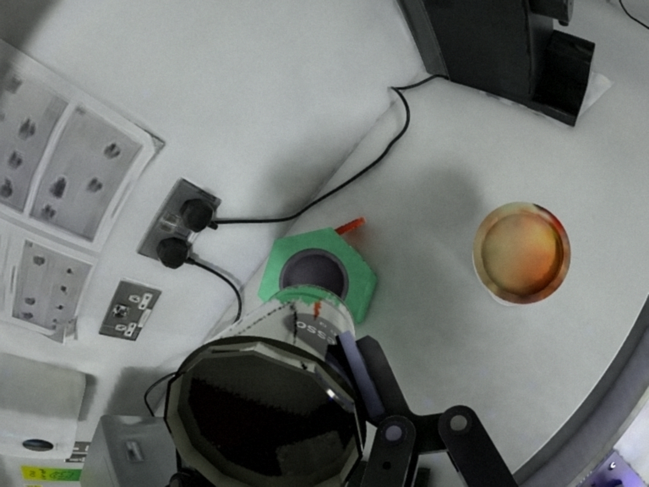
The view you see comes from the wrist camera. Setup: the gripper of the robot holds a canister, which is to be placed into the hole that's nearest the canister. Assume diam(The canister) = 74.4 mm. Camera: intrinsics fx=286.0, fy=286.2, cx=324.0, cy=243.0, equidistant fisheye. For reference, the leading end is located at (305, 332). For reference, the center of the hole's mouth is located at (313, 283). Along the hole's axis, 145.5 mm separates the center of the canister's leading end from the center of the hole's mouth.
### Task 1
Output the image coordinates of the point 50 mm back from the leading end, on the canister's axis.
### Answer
(294, 357)
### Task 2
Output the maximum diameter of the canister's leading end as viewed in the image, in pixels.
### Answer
99 px
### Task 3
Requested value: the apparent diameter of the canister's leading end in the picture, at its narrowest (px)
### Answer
92 px
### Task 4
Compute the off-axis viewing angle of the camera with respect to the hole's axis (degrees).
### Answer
4°
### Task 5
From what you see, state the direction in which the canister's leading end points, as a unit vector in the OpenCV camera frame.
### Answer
[0.06, 0.01, 1.00]
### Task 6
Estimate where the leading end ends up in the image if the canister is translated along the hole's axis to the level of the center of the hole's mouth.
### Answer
(316, 310)
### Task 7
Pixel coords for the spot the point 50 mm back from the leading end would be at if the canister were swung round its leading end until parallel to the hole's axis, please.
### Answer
(297, 349)
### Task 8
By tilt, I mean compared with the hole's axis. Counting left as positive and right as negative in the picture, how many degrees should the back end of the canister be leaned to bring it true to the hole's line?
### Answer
-2°
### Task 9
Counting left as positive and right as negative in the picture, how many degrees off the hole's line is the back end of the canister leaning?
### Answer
2°
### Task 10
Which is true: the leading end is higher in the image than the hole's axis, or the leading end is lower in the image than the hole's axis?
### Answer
lower
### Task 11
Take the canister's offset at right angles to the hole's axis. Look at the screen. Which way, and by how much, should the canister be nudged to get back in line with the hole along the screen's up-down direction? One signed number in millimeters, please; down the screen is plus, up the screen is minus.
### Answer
-34 mm
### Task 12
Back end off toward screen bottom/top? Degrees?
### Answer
Toward screen bottom, 6°
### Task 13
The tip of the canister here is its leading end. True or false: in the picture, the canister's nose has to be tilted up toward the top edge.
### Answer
False
